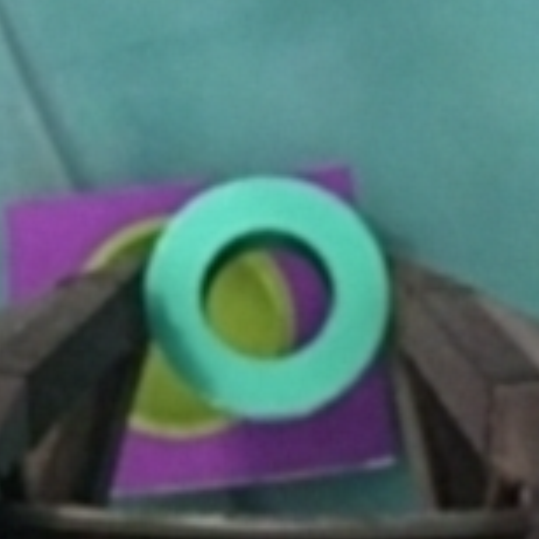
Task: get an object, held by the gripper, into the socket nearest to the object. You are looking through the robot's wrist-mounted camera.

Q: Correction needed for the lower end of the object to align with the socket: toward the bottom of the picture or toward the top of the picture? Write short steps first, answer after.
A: Bottom at (268, 310), socket at (179, 323)
Gap along the axis ≈ 21.0 mm
Pushed straight in, it lands at (269, 330)
Its miss has a component of 6.2 px toward the bottom of the picture
Scale that way ≈ 4.46 px/mm
Offset = 6.2 / 4.46 = 1.4 mm
So: Up
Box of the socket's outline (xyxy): [80, 227, 281, 423]
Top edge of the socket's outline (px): (182, 227)
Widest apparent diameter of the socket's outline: 202 px
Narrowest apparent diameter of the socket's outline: 195 px
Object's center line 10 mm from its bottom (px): (267, 301)
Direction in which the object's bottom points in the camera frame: [-0.01, 0.39, 0.92]
